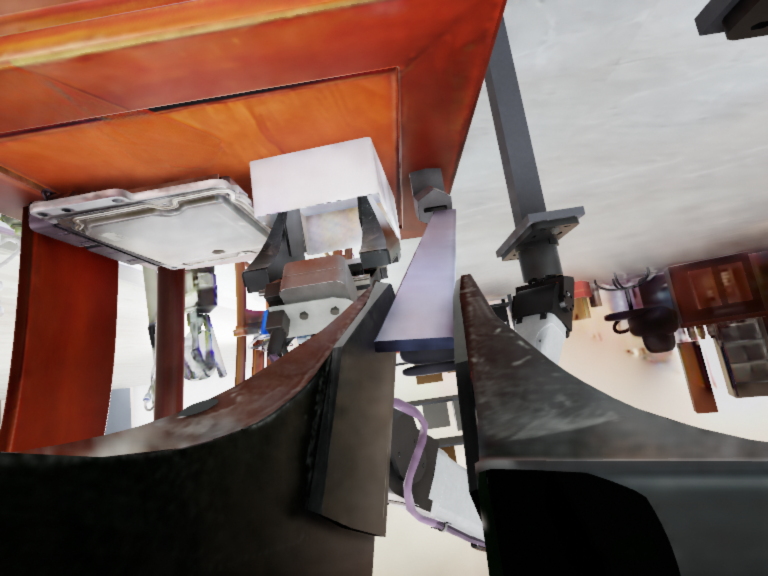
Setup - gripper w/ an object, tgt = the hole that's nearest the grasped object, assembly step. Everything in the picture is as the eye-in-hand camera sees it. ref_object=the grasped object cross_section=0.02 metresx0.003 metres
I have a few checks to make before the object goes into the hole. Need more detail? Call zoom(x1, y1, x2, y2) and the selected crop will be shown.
zoom(400, 160, 500, 260)
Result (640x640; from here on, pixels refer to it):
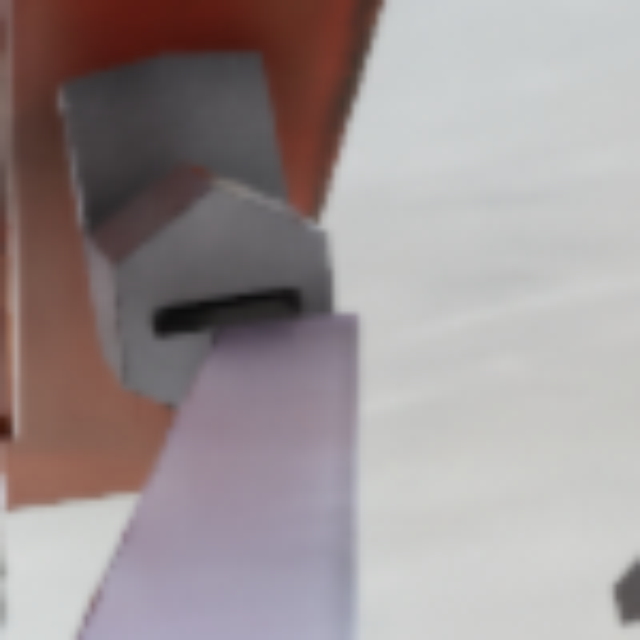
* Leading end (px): (287, 330)
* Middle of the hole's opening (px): (227, 312)
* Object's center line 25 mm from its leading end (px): (282, 351)
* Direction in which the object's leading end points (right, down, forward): [0.16, -0.28, 0.95]
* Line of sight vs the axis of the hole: 13°
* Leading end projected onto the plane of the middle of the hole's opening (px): (284, 328)
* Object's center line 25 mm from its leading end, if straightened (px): (321, 362)

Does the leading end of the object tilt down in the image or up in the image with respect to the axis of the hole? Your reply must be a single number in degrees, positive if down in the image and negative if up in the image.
3

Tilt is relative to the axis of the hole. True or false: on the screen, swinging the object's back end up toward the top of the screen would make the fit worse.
True

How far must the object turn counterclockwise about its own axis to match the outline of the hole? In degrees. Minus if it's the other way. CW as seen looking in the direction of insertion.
1

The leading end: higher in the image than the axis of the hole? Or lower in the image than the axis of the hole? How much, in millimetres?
2 mm lower
